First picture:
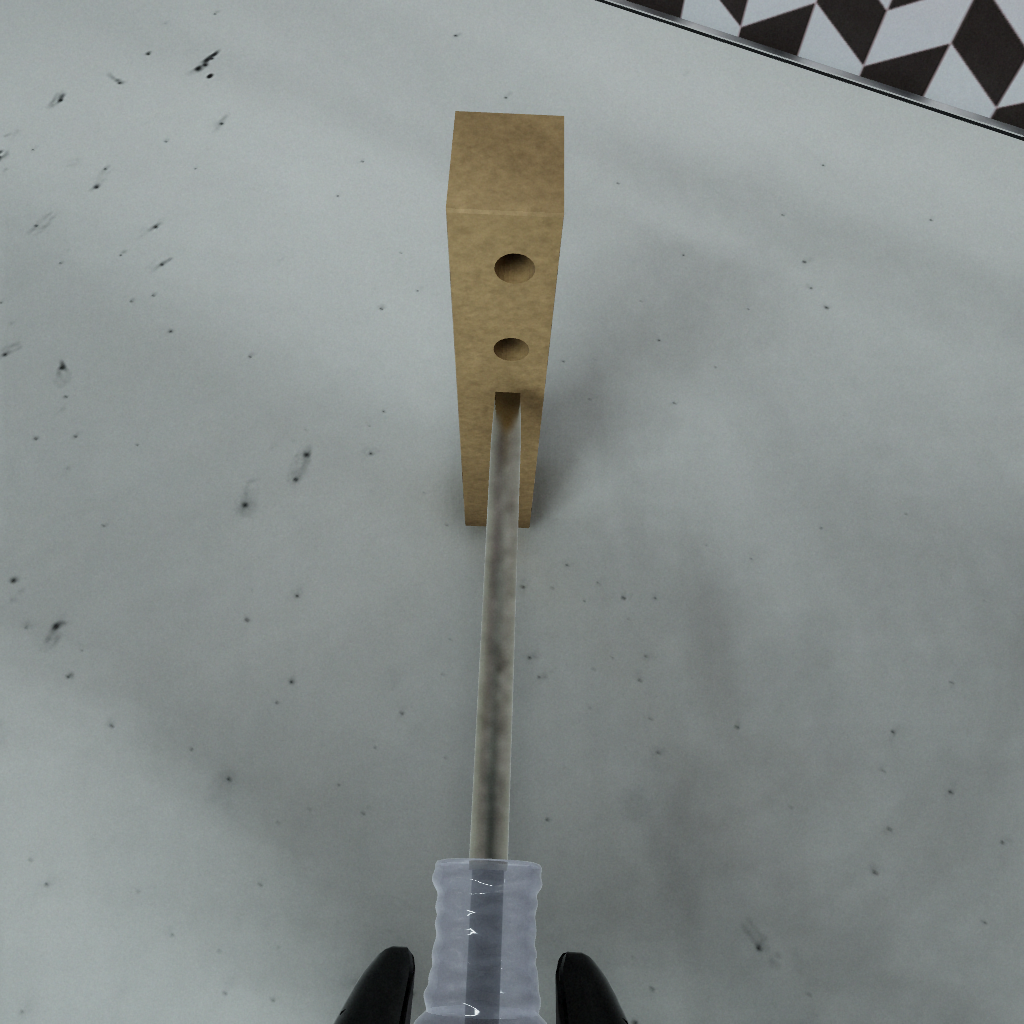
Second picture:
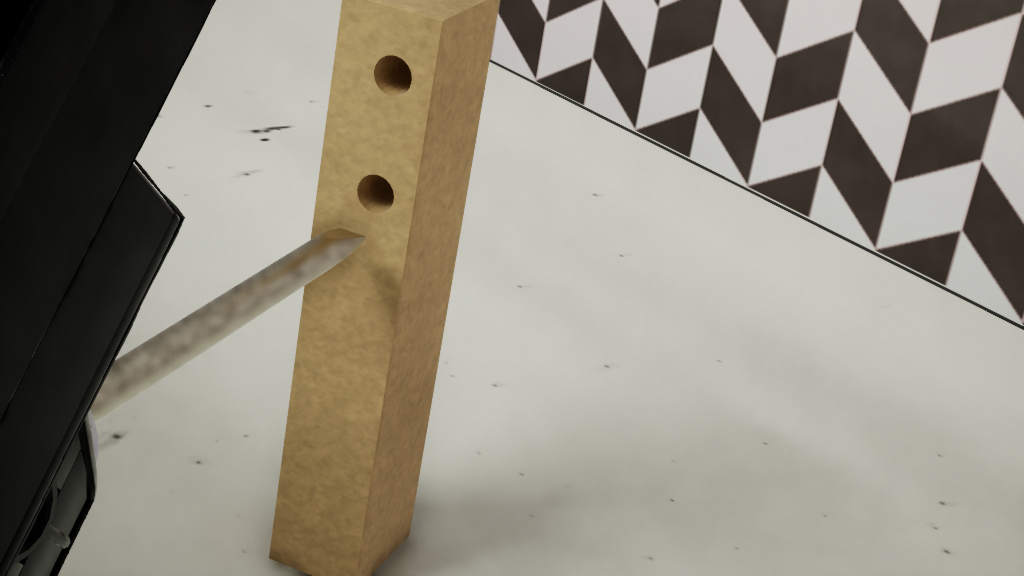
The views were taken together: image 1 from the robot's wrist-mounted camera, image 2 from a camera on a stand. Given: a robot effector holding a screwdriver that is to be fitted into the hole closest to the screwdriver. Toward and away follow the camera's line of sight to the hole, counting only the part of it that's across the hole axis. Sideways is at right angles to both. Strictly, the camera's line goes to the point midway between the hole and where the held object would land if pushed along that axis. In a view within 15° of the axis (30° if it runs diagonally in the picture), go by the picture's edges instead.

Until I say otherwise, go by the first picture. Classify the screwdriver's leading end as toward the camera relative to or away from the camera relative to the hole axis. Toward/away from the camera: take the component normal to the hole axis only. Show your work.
The first picture: leading end at (507, 393), hole at (511, 349)
The second picture: leading end at (352, 234), hole at (375, 194)
Let g be the gap along the axis, d the offset away from the first picture's camera, and s the offset to the right in the first picture
s ≈ -0.3 mm
In the first picture it looks 7.1 mm out along the axis: 0.78 g + 0.63 d = 7.1
In the second picture it looks 3.1 mm across the axis (down is positive): 0.7 d + 0.71 s = 3.1
Solving: g = 5.3 mm, d = 4.7 mm
Final answer: away
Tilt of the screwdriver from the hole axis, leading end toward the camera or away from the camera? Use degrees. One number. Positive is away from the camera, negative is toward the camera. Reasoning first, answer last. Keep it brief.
If it were straight, the screwdriver would be seen about 54° from end-on
It's seen about 54° from end-on
Its back end leans 54 - 54 = 0°
Final answer: 0
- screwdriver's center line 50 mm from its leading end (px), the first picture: (495, 692)
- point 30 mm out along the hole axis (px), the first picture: (505, 512)
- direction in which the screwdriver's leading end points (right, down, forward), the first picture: [0.03, -0.89, 0.46]
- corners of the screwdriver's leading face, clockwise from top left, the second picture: (339, 225), (366, 234), (364, 242), (338, 233)
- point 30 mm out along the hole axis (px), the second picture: (271, 259)
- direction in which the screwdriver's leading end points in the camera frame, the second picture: [0.38, -0.32, 0.87]
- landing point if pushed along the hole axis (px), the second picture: (369, 222)
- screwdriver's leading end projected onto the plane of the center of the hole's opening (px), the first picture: (508, 367)
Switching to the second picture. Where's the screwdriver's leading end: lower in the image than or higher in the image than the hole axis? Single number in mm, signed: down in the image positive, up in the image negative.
+3.0
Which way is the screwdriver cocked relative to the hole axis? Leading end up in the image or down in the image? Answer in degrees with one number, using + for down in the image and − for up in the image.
0
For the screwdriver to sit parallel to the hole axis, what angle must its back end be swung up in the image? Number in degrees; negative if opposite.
0
